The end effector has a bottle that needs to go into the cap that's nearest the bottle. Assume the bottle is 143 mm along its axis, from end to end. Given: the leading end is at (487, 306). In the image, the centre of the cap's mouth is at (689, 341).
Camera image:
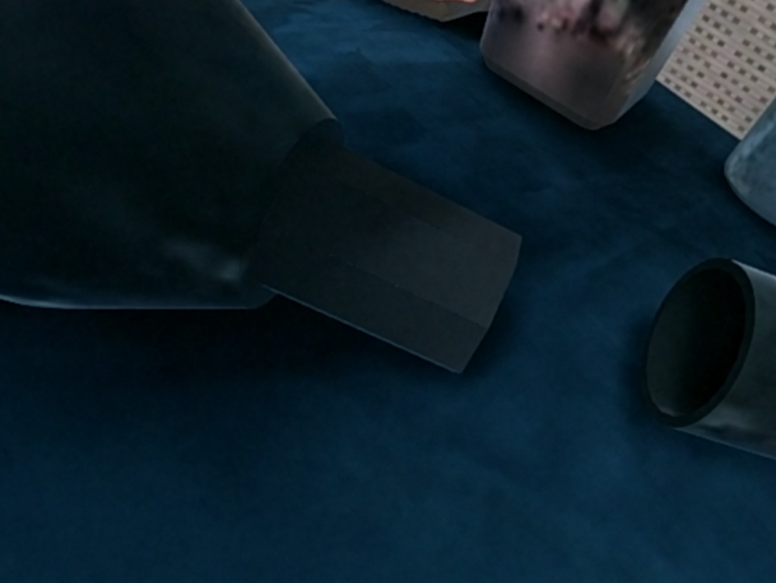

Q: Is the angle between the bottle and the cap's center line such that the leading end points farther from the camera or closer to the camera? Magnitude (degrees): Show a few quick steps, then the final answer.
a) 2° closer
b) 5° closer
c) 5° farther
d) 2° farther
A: If it were straight, the bottle would be seen about 81° from end-on
It's seen about 83° from end-on
Its rear end leans 83 - 81 = 2° farther from the camera, so its leading end points closer to the camera
=> a
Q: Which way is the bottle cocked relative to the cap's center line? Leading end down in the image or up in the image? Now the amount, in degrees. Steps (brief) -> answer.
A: Leading end at (487, 306)
50 mm back along its center line: (147, 145)
If it were straight, that would be at (123, 187)
The difference has a component of 47.6 px up in the image
At about 7.68 px/mm, that's 47.6 / 7.68 = 6.2 mm
Its rear end leans asin(6.2 / 50) = 7° that way, so its leading end points down in the image
=> 7° down
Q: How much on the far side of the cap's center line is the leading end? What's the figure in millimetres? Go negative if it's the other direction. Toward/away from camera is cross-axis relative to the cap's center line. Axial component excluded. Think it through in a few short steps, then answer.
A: Leading end at (487, 306), cap at (689, 341)
Gap along the axis ≈ 32.0 mm
Pushed straight in, it lands at (680, 370)
Its miss has a component of 1.9 px closer to the camera
Scale that way ≈ 3.61 px/mm
Offset = 1.9 / 3.61 = 0.5 mm
=> -0.5
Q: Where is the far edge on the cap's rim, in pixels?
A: (653, 331)
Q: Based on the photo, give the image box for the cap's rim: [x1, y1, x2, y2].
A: [646, 269, 745, 415]
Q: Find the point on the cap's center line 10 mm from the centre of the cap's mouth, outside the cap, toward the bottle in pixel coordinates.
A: (632, 321)
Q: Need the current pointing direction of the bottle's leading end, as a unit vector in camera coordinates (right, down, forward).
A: [0.90, 0.42, 0.13]
